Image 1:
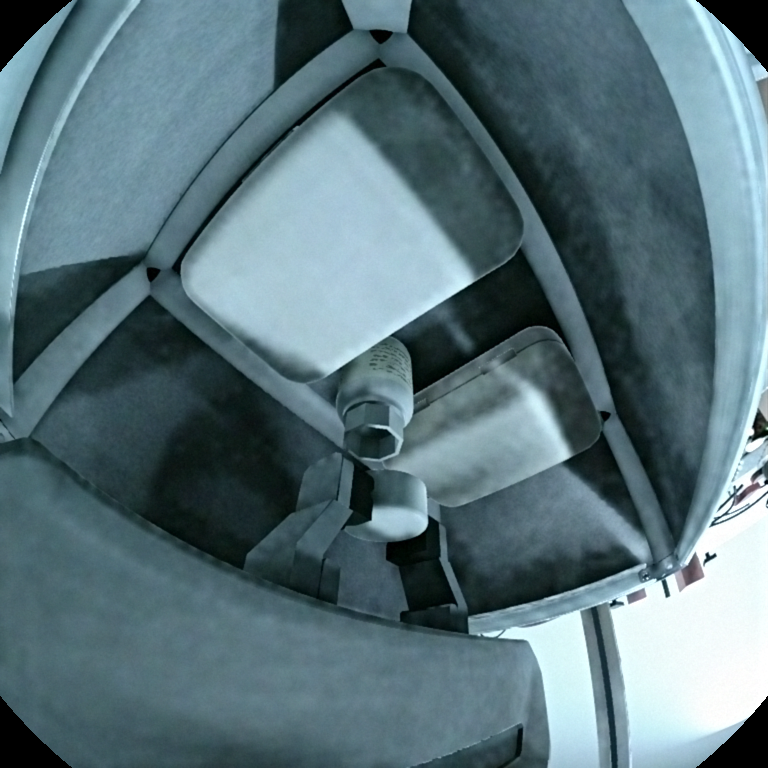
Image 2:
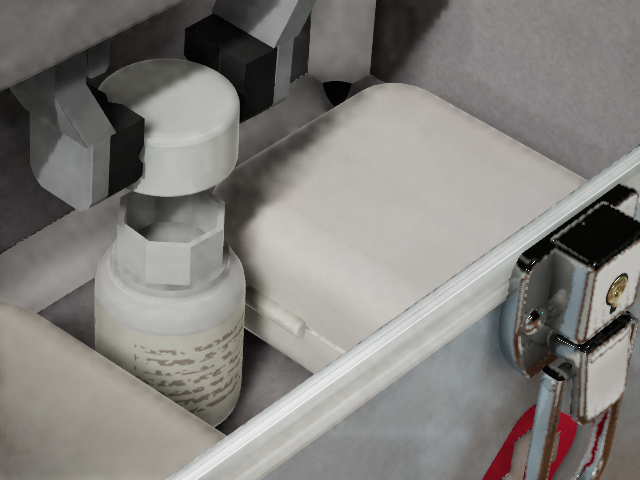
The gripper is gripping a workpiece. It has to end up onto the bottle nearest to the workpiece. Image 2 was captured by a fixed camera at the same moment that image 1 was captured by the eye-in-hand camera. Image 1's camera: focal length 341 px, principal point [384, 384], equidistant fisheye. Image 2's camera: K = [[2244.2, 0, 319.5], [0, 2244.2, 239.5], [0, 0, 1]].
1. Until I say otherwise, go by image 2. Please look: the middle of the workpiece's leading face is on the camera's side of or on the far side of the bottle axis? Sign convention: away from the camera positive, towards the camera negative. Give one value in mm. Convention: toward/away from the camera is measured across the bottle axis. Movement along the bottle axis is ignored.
-5.4

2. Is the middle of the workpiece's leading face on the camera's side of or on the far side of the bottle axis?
camera's side
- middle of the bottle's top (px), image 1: [372, 443]
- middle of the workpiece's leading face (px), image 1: [384, 491]
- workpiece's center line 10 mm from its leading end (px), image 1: [383, 516]
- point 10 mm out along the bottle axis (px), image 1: [370, 464]
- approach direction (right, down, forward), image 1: [0.02, -0.67, 0.75]
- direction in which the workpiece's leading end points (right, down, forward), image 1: [0.02, -0.67, 0.74]
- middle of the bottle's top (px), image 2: [171, 213]
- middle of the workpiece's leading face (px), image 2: [166, 153]
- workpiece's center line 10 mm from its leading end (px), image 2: [167, 114]
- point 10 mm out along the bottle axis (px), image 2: [172, 176]
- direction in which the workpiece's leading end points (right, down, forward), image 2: [-0.05, 0.77, 0.63]
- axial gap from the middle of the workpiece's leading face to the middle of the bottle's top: 20.1 mm
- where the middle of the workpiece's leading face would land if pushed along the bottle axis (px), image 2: [165, 228]
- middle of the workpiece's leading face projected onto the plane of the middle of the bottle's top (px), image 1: [385, 447]
